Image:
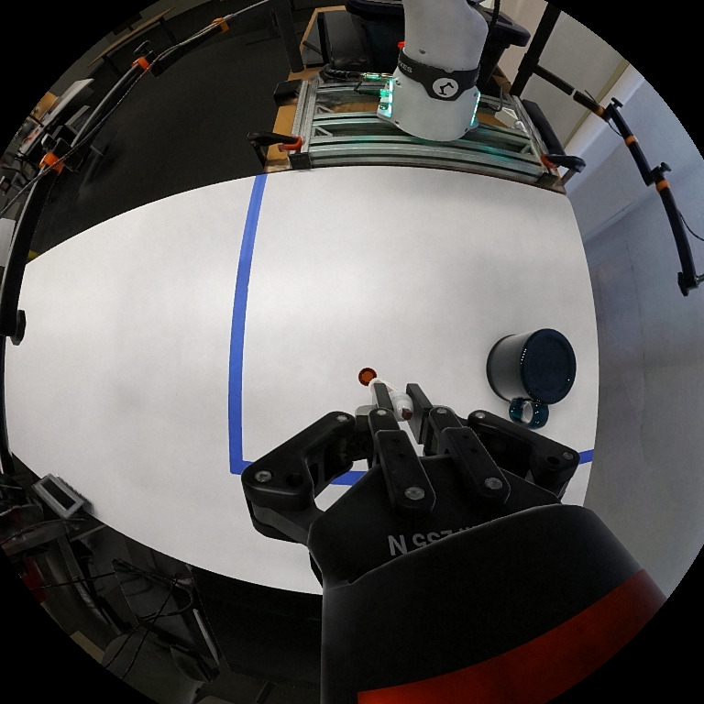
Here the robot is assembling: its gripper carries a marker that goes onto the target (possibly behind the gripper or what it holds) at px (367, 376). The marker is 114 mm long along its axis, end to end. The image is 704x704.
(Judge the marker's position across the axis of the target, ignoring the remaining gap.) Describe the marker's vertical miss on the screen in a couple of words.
Too far down

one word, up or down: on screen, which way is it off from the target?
down

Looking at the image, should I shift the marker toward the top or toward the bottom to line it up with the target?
Shift it toward the top of the image.

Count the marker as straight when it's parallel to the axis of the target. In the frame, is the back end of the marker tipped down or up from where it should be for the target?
down

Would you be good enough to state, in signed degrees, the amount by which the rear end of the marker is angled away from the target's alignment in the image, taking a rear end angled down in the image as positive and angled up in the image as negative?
+5°

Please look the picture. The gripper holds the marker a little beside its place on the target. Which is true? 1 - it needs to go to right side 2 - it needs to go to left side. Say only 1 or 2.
2

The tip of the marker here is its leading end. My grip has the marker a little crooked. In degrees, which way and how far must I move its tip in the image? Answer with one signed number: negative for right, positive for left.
-6°

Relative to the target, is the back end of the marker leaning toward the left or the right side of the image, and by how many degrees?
Toward the right side, 6 degrees

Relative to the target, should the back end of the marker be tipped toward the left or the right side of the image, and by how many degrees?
Toward the left side, 6 degrees
